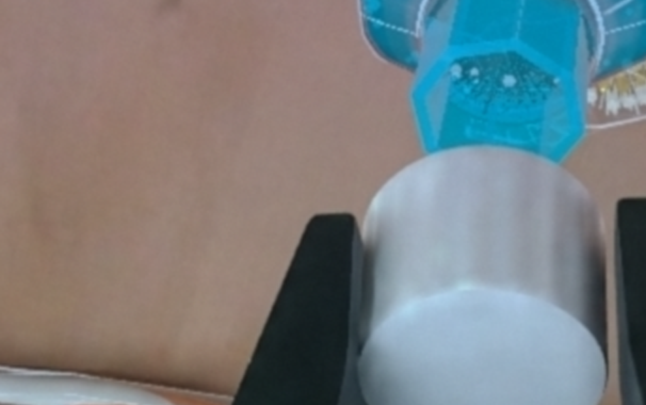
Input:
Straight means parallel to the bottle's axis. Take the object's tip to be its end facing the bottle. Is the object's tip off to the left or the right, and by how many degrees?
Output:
The left, 5°

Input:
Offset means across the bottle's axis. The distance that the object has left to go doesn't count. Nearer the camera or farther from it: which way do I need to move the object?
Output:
Nearer the camera.

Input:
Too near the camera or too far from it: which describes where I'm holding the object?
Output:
Too far from it.

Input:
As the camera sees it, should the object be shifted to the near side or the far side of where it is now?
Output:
the near side

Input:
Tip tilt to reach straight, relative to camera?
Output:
6° away from the camera.

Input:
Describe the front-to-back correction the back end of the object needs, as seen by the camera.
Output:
Leaning toward the camera

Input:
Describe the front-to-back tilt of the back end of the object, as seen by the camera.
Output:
Leaning away from the camera
